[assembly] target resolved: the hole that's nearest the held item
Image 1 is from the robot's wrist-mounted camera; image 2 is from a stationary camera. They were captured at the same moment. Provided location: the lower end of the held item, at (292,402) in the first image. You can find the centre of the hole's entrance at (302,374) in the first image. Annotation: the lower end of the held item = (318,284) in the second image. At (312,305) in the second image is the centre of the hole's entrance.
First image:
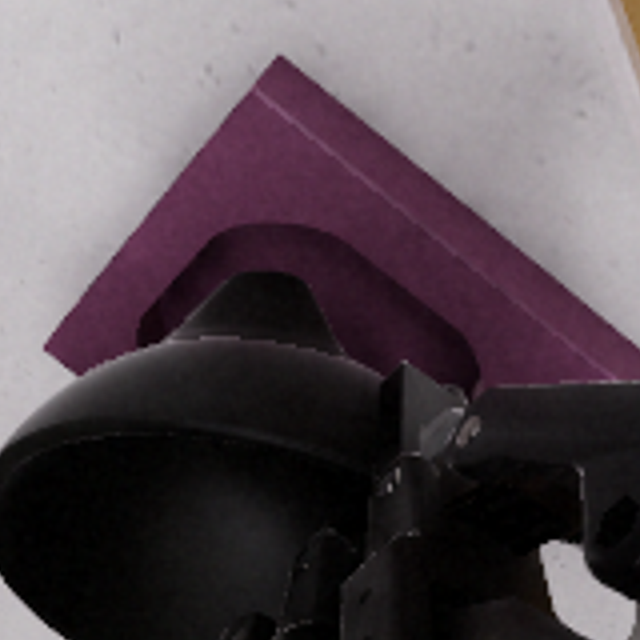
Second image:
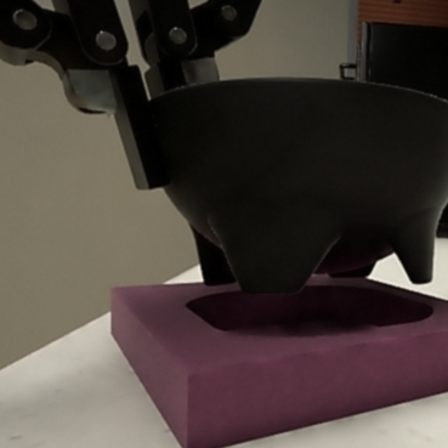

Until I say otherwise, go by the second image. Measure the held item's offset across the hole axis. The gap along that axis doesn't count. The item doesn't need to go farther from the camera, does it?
No, it doesn't.

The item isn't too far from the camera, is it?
Yes, it is.

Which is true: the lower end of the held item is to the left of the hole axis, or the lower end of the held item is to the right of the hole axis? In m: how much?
right, 0.002 m

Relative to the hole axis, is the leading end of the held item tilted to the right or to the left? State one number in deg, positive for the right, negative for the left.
+2

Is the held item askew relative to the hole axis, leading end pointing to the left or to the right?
right

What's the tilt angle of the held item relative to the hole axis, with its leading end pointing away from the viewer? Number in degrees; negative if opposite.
-6

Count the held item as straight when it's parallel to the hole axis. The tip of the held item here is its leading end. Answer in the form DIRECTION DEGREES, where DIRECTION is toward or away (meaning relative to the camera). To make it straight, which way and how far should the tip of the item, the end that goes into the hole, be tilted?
away 6
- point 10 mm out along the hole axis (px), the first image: (291,399)
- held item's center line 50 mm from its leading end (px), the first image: (250,560)
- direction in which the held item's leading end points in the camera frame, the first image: [0.17, -0.50, 0.85]
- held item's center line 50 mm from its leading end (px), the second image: (316,157)
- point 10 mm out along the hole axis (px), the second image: (312,279)
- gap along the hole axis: 0.008 m
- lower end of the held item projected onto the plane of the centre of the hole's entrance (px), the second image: (317,303)
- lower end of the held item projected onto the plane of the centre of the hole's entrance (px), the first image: (300,383)
